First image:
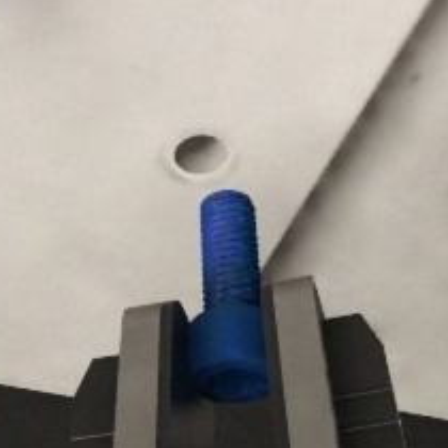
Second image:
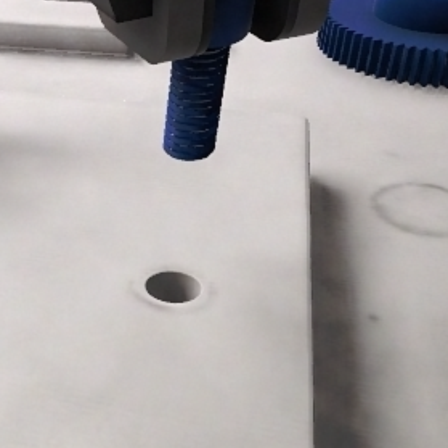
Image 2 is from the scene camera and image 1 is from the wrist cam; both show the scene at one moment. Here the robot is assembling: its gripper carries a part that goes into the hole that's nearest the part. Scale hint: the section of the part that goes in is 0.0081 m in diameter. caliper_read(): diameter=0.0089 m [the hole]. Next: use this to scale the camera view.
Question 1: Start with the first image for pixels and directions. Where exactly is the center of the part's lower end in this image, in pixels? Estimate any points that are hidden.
[227, 206]
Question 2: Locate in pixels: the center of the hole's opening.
[201, 155]
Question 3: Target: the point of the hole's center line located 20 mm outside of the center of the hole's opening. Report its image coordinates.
[206, 243]
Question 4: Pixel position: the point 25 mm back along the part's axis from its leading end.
[236, 361]
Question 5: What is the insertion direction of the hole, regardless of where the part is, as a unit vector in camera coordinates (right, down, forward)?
[-0.05, -0.63, 0.78]
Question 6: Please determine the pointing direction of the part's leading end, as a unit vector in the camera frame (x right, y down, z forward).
[-0.04, -0.73, 0.68]
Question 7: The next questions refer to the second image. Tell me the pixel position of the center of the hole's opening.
[173, 286]
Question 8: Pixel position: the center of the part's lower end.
[188, 148]
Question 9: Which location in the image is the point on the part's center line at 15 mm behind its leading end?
[199, 60]
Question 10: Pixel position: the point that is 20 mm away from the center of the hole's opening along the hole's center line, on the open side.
[184, 175]
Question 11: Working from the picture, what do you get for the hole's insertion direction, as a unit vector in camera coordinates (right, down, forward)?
[0.01, 0.80, 0.60]
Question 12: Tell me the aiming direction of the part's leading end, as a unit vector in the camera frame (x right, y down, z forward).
[0.01, 0.71, 0.71]
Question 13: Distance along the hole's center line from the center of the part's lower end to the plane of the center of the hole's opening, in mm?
20 mm
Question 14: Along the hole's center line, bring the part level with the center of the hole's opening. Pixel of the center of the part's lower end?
[178, 257]
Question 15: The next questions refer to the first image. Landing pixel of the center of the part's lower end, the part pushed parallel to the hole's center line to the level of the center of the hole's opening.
[219, 118]
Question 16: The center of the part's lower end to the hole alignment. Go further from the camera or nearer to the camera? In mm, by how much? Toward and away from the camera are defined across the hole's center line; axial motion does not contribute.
further, 8 mm
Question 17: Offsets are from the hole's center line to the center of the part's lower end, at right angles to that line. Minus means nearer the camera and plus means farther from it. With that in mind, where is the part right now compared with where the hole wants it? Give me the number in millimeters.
-8 mm
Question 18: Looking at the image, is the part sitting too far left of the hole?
No
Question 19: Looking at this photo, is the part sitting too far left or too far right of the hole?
It's sitting too far right.
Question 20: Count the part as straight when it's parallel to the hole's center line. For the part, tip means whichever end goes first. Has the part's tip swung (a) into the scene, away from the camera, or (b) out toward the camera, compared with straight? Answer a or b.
b
